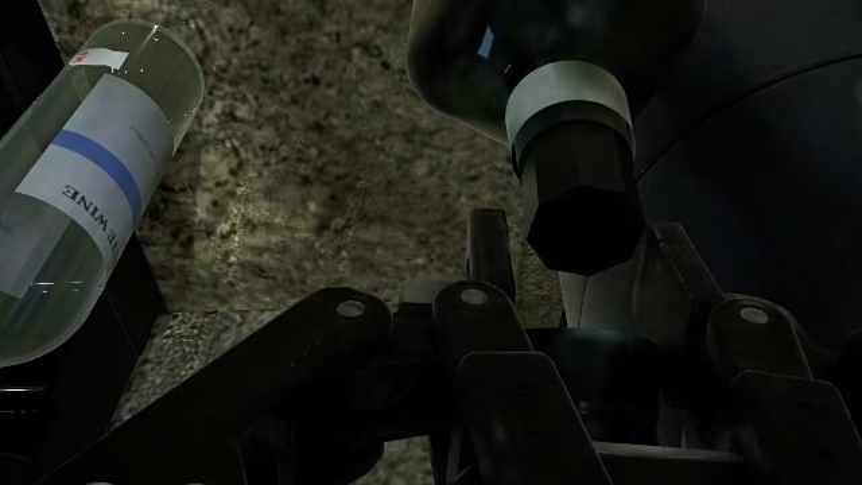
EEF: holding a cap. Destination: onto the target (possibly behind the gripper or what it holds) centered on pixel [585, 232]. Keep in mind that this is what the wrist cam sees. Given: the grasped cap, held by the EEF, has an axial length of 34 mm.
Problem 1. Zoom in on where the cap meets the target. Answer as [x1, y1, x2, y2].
[330, 145, 670, 485]
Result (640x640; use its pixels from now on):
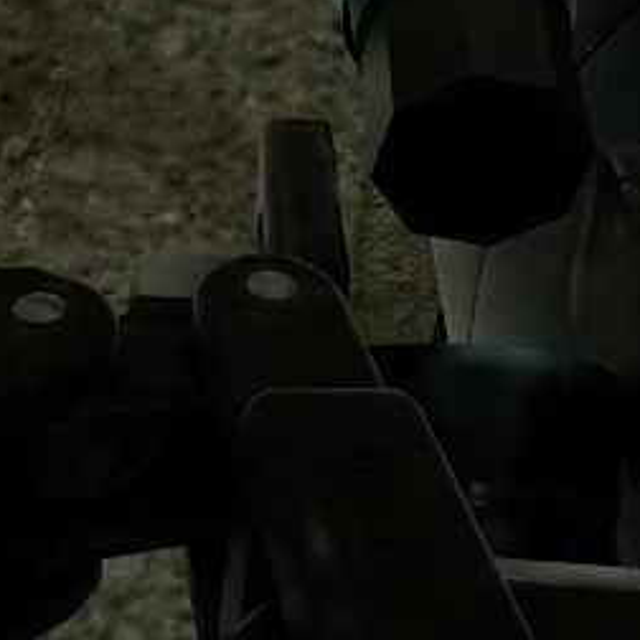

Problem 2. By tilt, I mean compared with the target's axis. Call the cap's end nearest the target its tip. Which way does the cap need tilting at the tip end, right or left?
Left

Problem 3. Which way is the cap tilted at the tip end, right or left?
Right

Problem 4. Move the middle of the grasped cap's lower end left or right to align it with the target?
Right

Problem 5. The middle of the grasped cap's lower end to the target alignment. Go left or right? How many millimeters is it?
Right, 5.3 mm

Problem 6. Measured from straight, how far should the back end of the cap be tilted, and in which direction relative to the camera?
32°, toward the camera

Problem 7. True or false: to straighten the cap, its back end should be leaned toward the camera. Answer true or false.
true

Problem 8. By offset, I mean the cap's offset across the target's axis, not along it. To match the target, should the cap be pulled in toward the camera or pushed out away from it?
Pulled in

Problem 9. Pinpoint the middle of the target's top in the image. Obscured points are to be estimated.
(481, 164)

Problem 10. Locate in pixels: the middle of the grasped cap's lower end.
(461, 375)

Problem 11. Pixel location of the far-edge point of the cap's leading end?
(480, 403)

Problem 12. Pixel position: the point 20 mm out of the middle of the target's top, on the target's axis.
(500, 283)

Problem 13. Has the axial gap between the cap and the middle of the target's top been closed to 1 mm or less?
No

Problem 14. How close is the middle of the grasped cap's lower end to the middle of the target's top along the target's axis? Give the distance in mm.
30.9 mm

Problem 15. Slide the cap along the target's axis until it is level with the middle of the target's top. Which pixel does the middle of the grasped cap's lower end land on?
(437, 182)

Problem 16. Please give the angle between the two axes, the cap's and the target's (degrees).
33°
